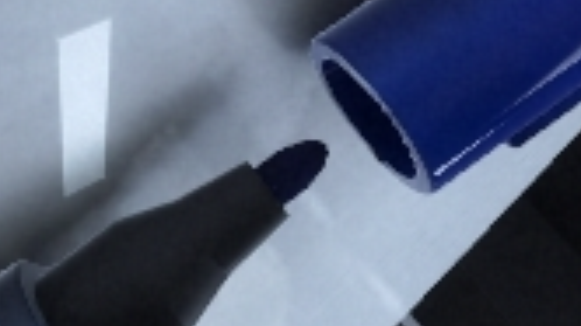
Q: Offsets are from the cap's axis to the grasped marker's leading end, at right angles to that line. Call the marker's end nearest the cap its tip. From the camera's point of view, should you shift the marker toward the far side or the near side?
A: The near side
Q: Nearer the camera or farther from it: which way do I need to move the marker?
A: Nearer the camera.
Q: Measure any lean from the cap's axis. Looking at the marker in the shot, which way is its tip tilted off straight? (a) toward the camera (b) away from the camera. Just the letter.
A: a
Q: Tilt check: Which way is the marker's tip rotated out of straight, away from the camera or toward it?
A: The tip is rotated 4° toward the camera.
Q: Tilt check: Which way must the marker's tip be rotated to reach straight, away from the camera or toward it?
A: The tip must be rotated 4° away from the camera.
